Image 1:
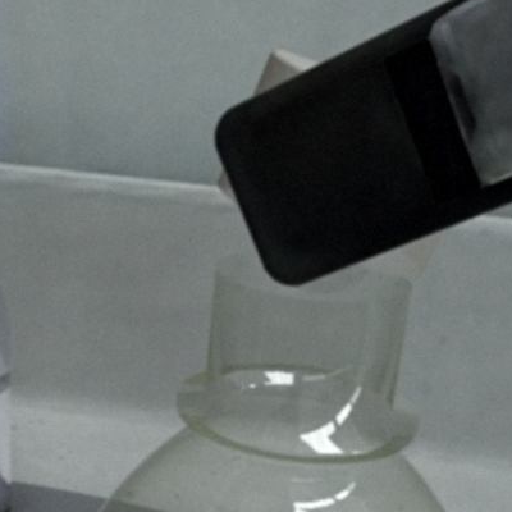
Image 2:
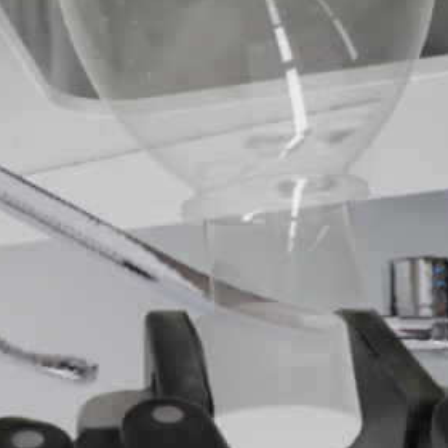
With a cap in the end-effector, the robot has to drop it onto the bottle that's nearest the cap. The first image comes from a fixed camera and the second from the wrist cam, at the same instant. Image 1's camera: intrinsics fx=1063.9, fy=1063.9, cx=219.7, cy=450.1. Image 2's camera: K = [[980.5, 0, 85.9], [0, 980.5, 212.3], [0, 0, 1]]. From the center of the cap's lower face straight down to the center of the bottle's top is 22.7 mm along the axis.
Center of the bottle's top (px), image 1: (297, 399)
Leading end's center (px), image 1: (320, 226)
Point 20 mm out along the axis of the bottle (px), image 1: (315, 255)
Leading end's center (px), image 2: (260, 339)
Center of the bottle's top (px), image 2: (274, 209)
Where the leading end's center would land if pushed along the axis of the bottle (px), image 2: (244, 212)
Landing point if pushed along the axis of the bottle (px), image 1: (301, 386)

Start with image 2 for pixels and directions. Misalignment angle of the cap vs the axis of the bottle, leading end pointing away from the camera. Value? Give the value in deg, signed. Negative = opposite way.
+18

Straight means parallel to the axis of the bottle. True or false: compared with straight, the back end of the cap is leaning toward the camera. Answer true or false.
true
